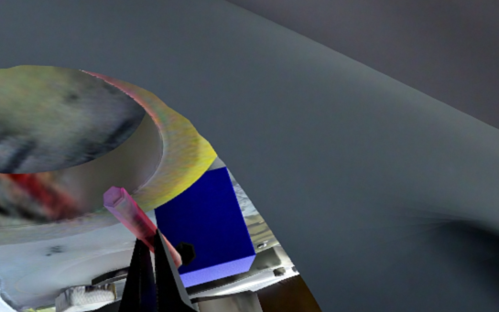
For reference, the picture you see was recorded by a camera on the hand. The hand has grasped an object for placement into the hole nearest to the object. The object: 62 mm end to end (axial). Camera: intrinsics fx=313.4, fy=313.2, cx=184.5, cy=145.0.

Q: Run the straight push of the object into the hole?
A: No. Tilt the object's tail end 9° right and 6° toward the bottom of the picture, pivoting on its leading end. Shift the object 3.7 mm right and 4.0 mm toward the top of the picture. Then guide it straight in.
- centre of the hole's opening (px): (184, 253)
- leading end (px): (175, 262)
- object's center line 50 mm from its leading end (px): (130, 214)
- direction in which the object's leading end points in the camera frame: [0.25, 0.58, 0.77]

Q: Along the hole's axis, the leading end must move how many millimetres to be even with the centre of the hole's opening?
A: Hard to tell when looking along the axis: roughly 0 to 12 mm. A look from the side would settle it.
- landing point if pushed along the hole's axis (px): (175, 263)
